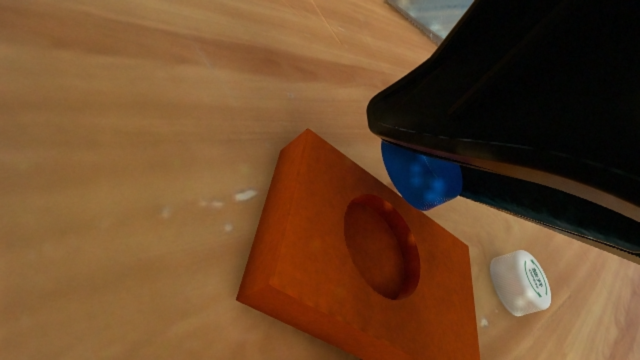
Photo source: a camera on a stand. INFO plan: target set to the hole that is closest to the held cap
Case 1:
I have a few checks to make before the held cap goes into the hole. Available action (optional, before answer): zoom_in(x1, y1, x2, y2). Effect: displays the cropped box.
zoom_in(230, 50, 540, 360)
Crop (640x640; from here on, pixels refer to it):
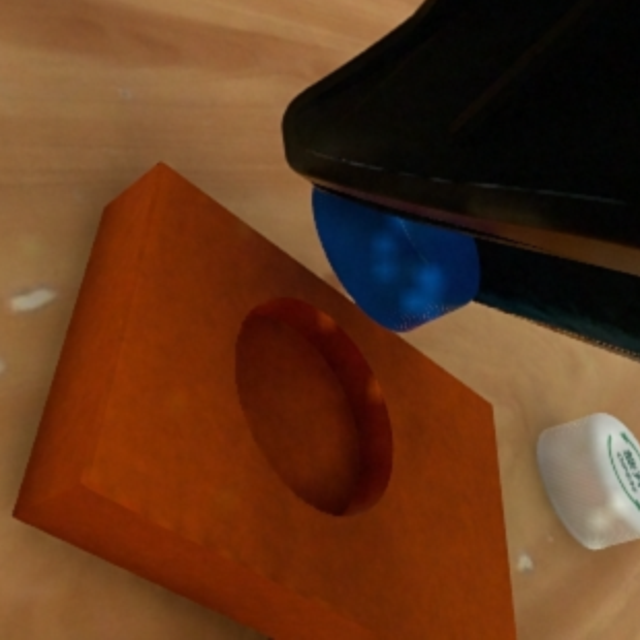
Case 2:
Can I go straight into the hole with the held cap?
Not yet. Swing the held cap's rear end 2 deg up in the image and 3 deg closer to the camera, pivoting on its leading end. Shift the held cap 18.2 mm down in the image and 15.6 mm closer to the camera. Then slide it straight in.
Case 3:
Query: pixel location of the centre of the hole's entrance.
(318,401)
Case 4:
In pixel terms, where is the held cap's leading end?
(369,247)
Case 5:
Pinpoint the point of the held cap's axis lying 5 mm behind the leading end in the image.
(394,234)
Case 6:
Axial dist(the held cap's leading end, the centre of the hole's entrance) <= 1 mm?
No
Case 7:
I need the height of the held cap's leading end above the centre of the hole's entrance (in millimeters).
12.5
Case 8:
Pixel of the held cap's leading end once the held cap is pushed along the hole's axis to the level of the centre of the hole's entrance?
(314,279)
